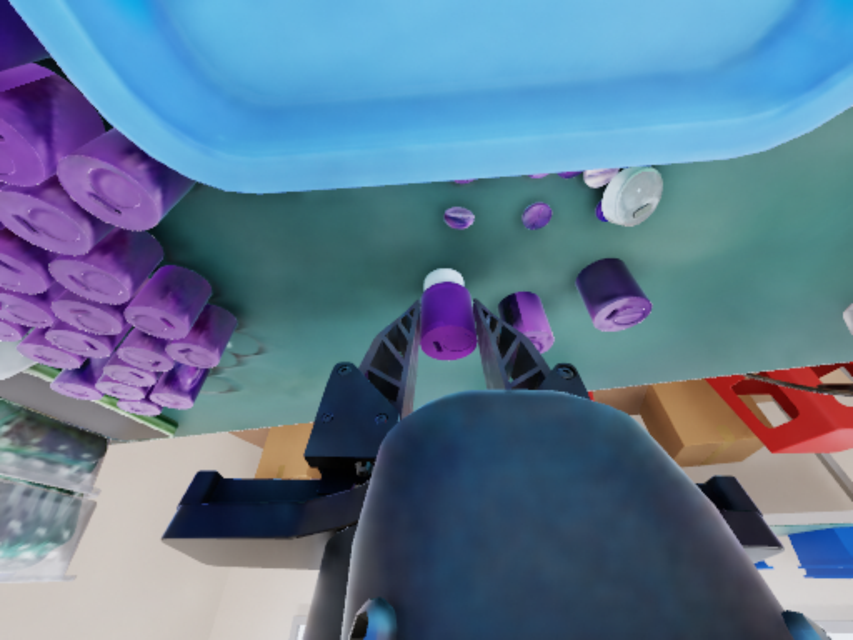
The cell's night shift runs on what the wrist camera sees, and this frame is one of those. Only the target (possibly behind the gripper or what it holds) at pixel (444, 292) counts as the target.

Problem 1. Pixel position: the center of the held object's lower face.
(445, 300)
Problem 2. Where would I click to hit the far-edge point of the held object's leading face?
(447, 317)
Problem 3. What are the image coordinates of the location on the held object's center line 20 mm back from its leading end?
(447, 328)
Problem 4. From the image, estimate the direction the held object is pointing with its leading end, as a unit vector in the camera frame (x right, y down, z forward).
[-0.01, -0.74, 0.67]
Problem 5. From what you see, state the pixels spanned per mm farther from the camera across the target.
1.2
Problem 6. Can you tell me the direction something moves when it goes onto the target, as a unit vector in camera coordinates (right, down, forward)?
[-0.01, -0.77, 0.64]
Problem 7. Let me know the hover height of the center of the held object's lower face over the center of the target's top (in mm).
8.4
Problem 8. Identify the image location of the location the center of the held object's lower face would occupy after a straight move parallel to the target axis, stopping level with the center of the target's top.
(445, 289)
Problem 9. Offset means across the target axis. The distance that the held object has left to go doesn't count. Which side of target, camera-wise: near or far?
Near.
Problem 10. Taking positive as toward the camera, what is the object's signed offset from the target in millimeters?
+2.5 mm
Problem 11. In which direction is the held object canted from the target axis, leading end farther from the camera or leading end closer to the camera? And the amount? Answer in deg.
2° farther
